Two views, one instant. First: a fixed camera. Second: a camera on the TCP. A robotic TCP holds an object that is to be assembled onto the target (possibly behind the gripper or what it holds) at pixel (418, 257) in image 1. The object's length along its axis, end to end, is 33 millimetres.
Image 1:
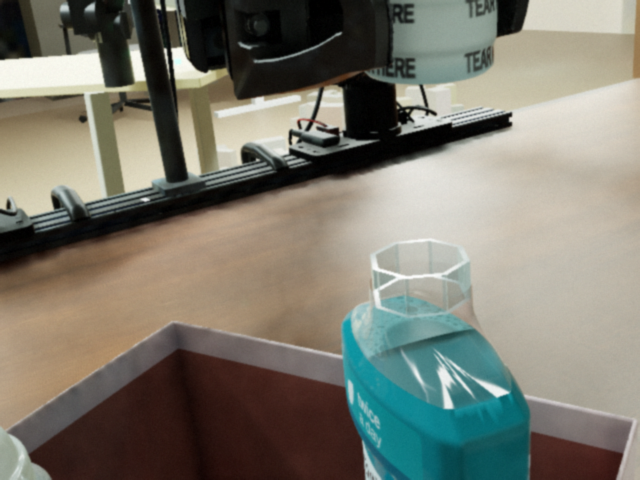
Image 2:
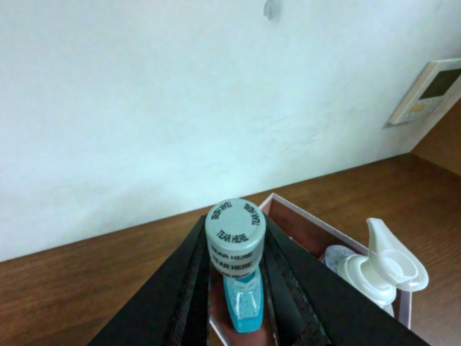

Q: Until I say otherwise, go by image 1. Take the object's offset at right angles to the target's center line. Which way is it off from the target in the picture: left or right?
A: Right
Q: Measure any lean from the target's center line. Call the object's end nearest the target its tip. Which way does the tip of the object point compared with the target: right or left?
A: Left
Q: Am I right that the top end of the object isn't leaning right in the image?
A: No
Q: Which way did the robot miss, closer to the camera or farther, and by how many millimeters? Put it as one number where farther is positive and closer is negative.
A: +6 mm
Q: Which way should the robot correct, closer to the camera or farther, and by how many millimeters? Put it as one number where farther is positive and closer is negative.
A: -6 mm
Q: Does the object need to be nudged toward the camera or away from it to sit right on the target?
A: Toward it
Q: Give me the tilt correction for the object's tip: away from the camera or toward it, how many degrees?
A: Toward the camera, 5°
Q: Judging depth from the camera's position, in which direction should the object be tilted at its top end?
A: Away from the camera's position
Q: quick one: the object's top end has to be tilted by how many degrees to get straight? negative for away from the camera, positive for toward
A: -5°
